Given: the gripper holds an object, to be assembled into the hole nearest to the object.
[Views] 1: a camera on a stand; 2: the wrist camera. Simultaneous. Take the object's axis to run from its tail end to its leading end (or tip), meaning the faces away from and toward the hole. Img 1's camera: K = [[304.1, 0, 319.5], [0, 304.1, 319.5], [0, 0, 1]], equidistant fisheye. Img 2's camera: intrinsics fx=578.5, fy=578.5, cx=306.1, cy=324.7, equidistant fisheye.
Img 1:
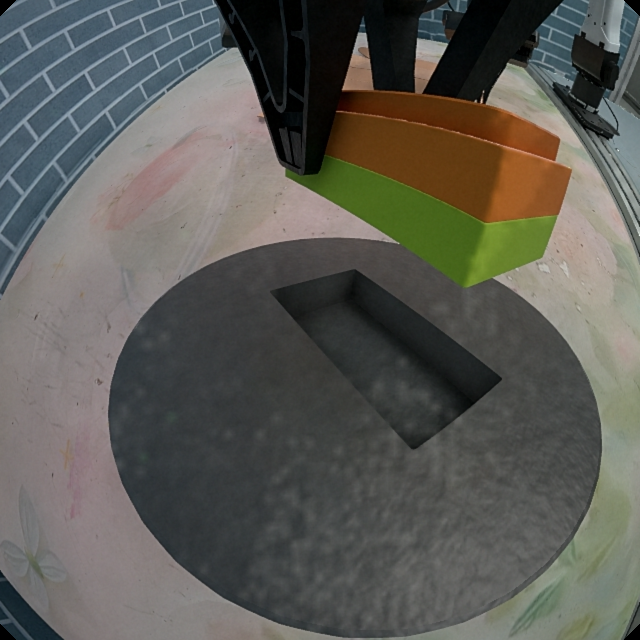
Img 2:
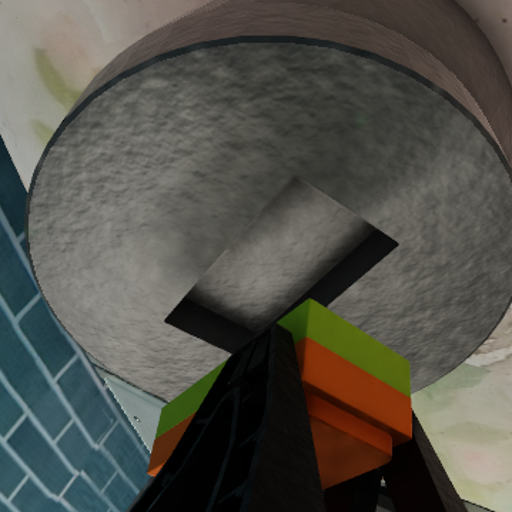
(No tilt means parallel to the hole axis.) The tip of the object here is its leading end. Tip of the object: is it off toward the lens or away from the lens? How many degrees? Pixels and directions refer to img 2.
Toward the lens, 1.8°
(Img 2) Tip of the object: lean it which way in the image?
Left
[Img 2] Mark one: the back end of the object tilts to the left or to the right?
left
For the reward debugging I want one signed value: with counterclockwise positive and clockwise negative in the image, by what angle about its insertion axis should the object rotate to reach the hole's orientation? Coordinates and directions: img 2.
2.5°
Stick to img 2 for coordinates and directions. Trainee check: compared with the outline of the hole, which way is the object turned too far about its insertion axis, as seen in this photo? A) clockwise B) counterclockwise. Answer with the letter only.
A
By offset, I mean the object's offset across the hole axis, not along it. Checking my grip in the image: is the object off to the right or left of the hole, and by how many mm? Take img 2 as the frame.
Right, 1.8 mm
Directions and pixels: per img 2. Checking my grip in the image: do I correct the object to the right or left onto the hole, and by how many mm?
Left, 1.8 mm
